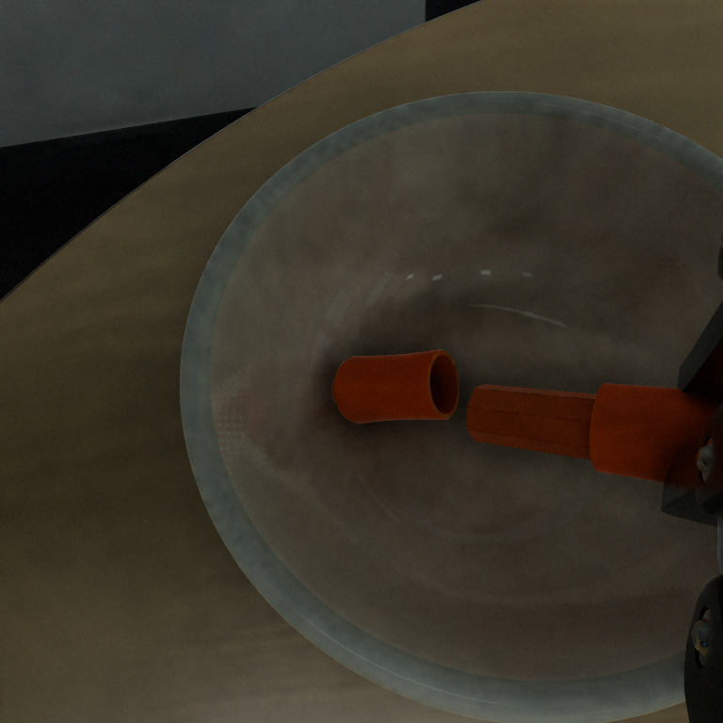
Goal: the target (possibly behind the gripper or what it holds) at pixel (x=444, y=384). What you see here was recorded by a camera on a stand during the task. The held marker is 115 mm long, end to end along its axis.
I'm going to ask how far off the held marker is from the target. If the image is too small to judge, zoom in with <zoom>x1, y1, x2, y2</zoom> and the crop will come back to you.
<zoom>373, 210, 723, 560</zoom>
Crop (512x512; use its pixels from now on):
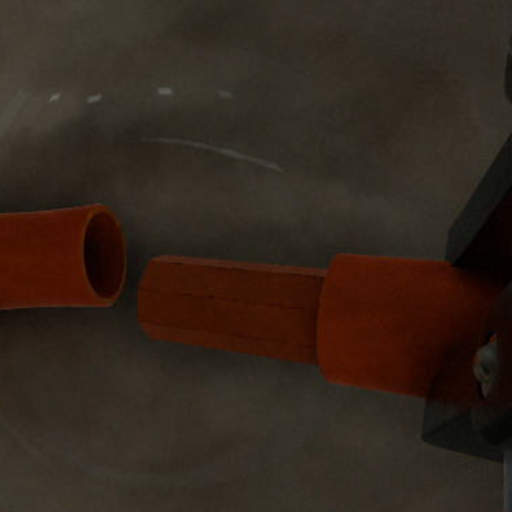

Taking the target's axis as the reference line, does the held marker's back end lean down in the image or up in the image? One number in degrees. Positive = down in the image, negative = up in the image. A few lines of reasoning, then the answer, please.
Leading end at (156, 296)
30 mm back along its center line: (359, 321)
If it were straight, that would be at (361, 291)
The difference has a component of 29.5 px down in the image
At about 7.4 px/mm, that's 29.5 / 7.4 = 4.0 mm
Its back end leans asin(4.0 / 30) = 8° that way, so its leading end points up in the image
Answer: 8

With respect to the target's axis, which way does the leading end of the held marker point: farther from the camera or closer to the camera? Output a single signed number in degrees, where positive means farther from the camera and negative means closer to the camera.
3

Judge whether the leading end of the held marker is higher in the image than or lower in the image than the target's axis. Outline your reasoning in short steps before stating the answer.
Leading end at (156, 296), target at (104, 255)
Gap along the axis ≈ 10.5 mm
Pushed straight in, it lands at (97, 297)
Its miss has a component of 42.3 px down in the image
Scale that way ≈ 5.94 px/mm
Offset = 42.3 / 5.94 = 7.1 mm
Answer: Lower

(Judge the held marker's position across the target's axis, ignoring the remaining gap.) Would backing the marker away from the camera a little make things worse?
No

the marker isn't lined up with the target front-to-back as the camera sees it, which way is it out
forward, toward the camera
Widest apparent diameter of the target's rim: 87 px
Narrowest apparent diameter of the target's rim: 40 px
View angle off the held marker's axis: 64°
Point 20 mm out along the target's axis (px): (219, 248)
